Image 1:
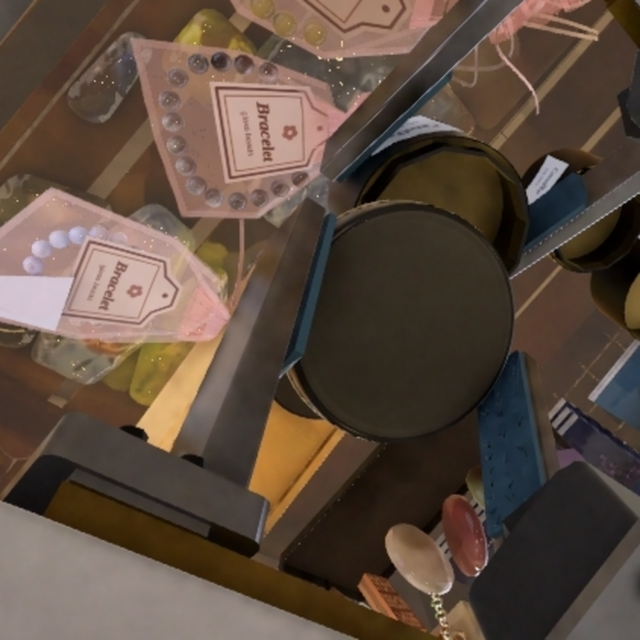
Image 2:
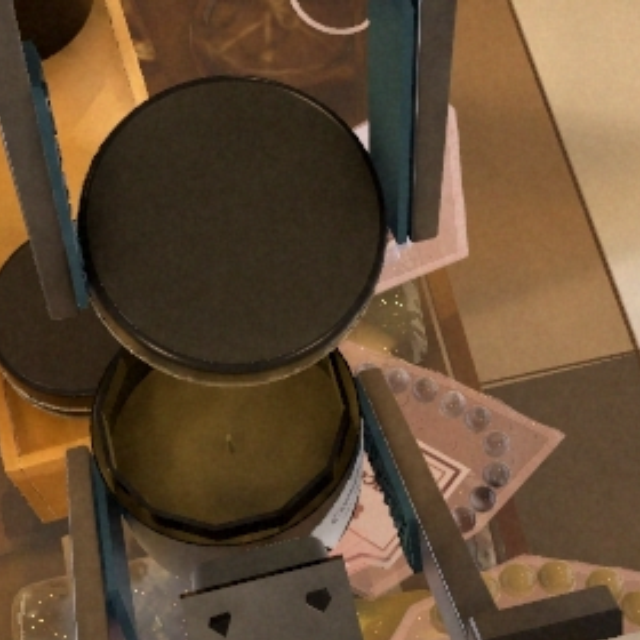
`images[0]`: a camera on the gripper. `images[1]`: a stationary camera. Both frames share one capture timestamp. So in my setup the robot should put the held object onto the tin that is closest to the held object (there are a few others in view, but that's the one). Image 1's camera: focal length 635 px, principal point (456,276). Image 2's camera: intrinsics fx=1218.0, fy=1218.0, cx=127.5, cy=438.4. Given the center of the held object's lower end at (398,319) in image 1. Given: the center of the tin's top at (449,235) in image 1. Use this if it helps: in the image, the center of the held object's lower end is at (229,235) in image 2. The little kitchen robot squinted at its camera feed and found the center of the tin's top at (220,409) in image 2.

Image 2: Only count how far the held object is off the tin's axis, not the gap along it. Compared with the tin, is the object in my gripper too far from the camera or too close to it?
It's too far from the camera.

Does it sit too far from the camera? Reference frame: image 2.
Yes.
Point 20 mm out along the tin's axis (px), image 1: (471,257)

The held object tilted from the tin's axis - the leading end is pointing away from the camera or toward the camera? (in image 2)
Away

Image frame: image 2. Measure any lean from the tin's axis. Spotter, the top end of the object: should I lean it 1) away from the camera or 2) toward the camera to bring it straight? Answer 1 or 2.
1
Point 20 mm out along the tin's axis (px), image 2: (209,372)
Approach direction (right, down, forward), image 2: [0.18, 0.38, 0.91]
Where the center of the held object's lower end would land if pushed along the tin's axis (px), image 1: (373,279)
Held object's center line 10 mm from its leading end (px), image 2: (232,220)
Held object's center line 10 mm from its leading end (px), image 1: (411,325)
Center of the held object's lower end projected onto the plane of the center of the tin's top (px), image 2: (242,302)

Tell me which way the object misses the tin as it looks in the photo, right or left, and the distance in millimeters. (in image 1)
Left, 26 millimeters

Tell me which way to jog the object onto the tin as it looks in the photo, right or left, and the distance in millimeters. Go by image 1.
Right, 26 millimeters
